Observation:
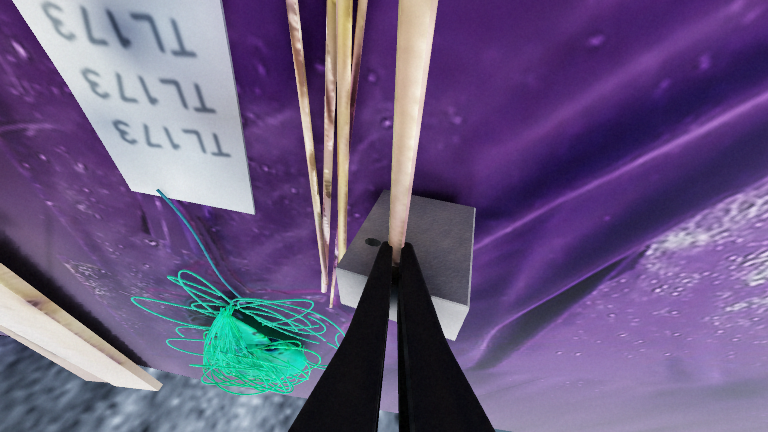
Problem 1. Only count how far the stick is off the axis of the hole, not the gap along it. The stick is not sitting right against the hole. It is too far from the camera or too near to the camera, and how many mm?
Too near to the camera, by 10.9 mm.
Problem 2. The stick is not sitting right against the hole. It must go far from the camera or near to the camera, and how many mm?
Far from the camera, by 10.9 mm.
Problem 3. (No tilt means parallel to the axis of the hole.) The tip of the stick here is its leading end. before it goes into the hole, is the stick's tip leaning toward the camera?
no
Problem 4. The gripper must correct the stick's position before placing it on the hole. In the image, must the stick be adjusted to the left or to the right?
To the left
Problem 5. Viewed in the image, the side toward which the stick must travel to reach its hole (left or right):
Left
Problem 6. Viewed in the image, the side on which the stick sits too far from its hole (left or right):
Right
